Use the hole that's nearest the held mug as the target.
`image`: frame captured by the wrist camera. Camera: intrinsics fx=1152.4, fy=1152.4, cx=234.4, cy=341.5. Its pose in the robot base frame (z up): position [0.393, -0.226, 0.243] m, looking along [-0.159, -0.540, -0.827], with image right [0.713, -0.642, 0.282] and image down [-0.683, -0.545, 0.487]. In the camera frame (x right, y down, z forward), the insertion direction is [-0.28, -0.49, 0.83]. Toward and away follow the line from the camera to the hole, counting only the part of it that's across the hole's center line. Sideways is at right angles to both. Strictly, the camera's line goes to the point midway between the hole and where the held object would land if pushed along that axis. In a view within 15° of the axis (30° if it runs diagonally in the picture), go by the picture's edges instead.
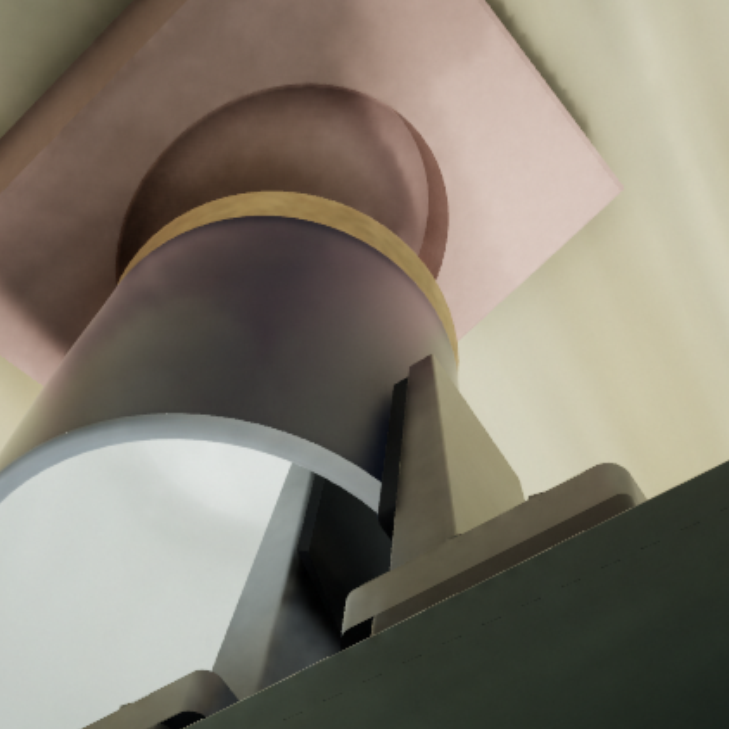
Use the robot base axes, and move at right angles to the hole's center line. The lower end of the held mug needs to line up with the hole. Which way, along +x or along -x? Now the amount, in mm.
+x, 16.7 mm
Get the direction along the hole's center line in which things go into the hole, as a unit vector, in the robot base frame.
[0.00, 0.00, -1.00]
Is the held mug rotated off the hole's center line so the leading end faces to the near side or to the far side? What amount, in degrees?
Far side, 19 degrees
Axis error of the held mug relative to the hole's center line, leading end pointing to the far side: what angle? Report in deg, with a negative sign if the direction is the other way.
19
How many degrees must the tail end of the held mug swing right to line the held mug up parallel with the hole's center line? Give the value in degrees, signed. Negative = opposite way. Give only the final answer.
17
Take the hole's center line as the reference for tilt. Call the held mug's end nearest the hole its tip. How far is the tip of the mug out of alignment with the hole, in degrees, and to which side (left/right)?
17 degrees, right
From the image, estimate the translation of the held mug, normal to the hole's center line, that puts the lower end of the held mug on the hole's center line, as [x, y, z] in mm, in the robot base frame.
[16.7, 7.3, 0.0]
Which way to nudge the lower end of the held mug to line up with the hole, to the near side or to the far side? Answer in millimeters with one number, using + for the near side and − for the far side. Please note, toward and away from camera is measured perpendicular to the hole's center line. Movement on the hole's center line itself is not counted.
10.4
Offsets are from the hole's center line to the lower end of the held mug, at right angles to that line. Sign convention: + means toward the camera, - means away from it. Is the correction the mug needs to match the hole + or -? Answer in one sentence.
The correction is +.
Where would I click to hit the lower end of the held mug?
(278, 361)
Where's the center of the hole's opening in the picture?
(288, 254)
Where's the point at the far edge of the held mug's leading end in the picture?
(356, 501)
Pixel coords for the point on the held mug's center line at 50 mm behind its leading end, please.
(247, 479)
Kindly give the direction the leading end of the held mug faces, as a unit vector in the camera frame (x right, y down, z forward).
[0.14, -0.40, 0.90]
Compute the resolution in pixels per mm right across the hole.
4.5
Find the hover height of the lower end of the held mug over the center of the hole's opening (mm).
16.9 mm
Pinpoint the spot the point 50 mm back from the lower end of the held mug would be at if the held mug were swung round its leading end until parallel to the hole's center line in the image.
(364, 499)
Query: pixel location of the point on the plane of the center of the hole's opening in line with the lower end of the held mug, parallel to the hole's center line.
(255, 324)
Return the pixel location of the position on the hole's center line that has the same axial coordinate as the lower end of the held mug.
(313, 288)
